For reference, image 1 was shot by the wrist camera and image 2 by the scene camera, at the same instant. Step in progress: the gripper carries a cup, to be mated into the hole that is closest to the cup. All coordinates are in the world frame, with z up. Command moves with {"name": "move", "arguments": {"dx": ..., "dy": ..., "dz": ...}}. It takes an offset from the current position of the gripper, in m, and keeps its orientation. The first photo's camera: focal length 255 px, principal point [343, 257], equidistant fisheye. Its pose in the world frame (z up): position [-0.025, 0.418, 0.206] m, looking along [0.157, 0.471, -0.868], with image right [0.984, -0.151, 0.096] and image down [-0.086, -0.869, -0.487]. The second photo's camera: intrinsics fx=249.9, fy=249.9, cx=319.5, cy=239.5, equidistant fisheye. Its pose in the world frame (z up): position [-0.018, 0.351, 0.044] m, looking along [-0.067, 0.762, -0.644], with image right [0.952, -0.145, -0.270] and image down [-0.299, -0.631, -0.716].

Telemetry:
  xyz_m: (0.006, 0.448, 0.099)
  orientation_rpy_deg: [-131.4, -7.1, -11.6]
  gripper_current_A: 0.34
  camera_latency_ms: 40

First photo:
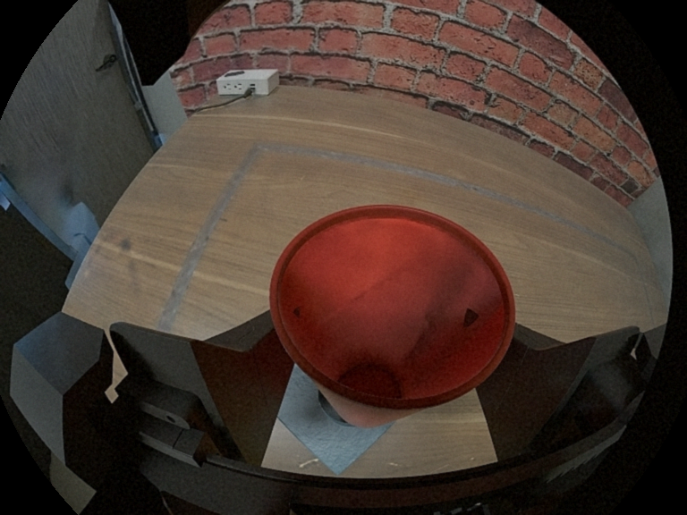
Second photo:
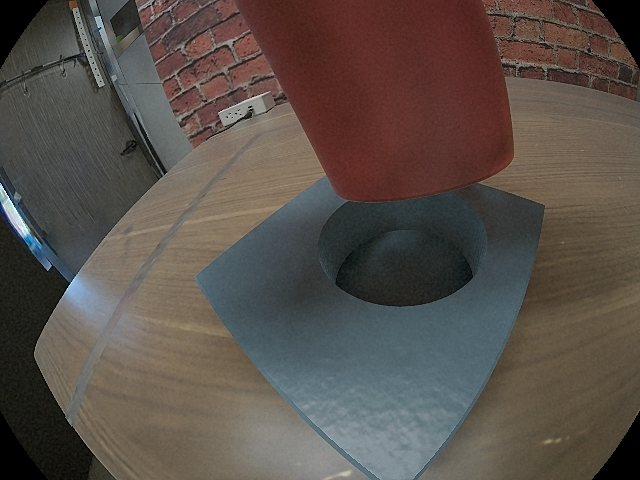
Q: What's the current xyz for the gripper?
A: (0.006, 0.448, 0.099)

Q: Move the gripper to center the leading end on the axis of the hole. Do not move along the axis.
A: {"name": "move", "arguments": {"dx": -0.007, "dy": 0.002, "dz": 0.000}}

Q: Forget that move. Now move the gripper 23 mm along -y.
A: {"name": "move", "arguments": {"dx": 0.000, "dy": -0.023, "dz": 0.000}}
